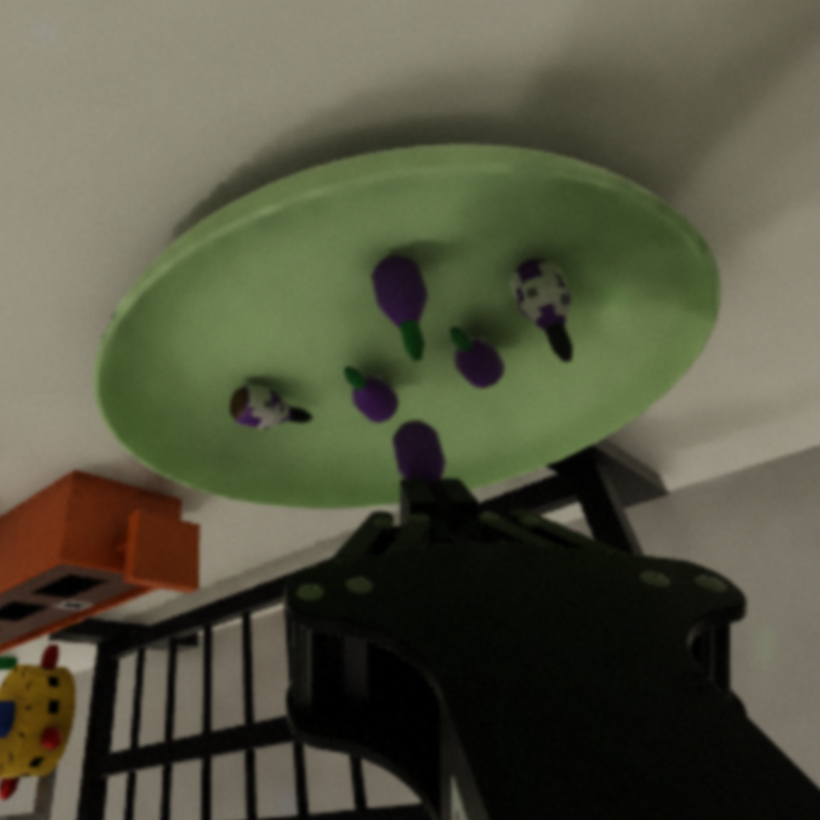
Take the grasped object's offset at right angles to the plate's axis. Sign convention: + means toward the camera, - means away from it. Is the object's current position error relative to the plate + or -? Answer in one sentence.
The error is -.
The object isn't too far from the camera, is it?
Yes, it is.
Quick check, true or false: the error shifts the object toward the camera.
False
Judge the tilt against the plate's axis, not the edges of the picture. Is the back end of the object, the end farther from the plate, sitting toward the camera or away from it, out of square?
Toward the camera
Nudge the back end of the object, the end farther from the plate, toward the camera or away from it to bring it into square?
Away from it
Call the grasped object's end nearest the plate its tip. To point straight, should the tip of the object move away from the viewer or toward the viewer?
toward
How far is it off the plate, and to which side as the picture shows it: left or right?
2 mm to the right
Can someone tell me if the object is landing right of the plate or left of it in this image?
It's landing right of it.
